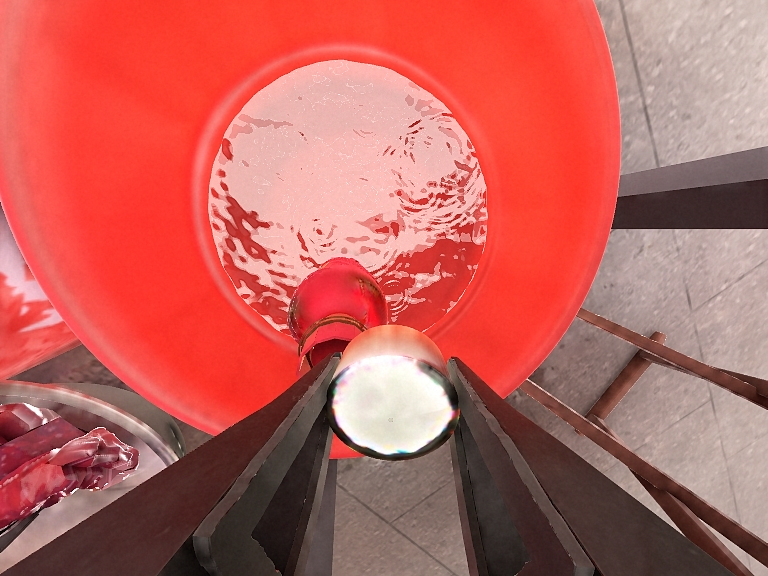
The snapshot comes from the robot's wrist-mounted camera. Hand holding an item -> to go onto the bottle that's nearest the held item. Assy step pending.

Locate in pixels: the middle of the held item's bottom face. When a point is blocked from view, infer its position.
(392, 370)

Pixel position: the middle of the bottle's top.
(336, 371)

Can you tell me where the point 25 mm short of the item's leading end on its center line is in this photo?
(390, 420)

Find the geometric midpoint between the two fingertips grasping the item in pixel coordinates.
(392, 366)

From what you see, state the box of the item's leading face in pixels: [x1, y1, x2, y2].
[341, 323, 445, 411]

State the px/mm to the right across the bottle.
1.9

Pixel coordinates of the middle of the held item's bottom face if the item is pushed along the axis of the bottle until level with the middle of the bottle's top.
(384, 346)

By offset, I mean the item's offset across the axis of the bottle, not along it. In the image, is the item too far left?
No

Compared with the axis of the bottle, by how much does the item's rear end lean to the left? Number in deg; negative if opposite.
12

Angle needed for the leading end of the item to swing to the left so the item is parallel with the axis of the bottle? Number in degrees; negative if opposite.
12

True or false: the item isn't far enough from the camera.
True

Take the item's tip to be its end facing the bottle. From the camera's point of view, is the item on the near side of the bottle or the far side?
The near side.

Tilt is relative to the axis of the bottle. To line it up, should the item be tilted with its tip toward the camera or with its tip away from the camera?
Tilt it 2° with its tip away from the camera.
